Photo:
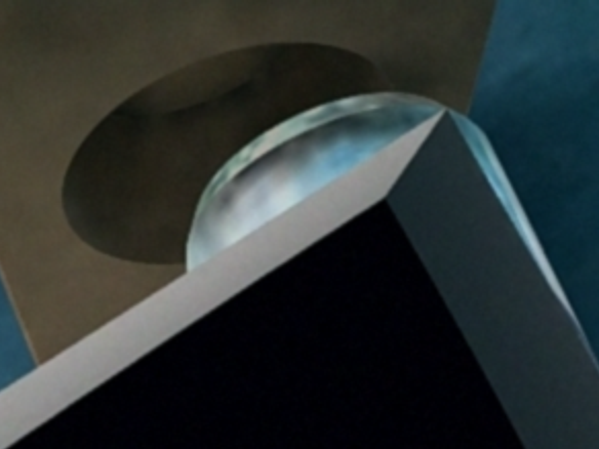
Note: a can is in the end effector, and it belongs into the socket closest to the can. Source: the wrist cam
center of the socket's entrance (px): [235, 165]
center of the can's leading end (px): [326, 185]
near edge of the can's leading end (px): [300, 109]
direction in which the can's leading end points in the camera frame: [-0.38, -0.89, 0.26]
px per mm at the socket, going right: 6.3
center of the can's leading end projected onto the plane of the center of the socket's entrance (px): [324, 179]

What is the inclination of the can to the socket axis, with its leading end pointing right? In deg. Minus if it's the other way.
-1

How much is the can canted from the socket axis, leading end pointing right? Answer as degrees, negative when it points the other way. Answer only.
-1

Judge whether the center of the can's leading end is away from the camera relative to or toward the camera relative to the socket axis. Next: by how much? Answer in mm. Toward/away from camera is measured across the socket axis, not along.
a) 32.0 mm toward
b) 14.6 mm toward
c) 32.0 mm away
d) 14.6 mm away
d

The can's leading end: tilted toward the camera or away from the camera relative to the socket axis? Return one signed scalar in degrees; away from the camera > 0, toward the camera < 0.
-1
